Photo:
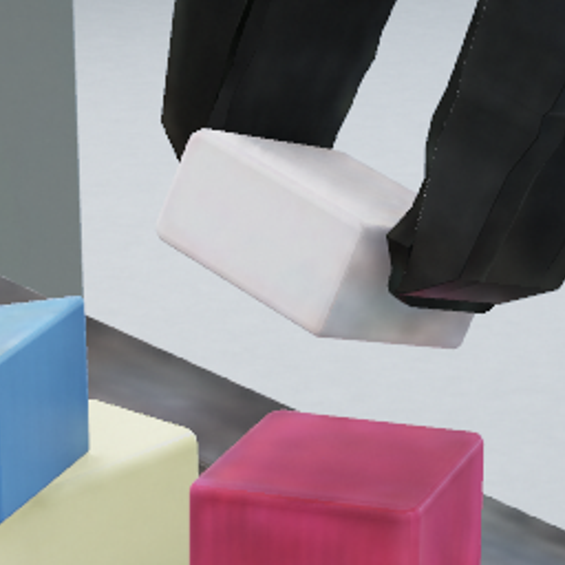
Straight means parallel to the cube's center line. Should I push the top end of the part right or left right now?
Left
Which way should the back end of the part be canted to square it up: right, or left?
It should be canted left.
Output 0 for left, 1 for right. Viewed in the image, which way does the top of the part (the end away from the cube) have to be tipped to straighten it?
0
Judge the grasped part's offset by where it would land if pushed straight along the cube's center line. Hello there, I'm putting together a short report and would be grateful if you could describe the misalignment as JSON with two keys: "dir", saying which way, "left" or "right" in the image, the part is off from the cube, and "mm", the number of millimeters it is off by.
{"dir": "left", "mm": 3.9}
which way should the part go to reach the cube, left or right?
right
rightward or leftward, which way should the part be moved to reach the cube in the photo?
rightward
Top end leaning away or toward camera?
away
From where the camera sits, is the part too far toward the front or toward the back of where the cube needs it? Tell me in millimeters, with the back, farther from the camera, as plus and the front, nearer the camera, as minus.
+2.9 mm
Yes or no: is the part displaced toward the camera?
No
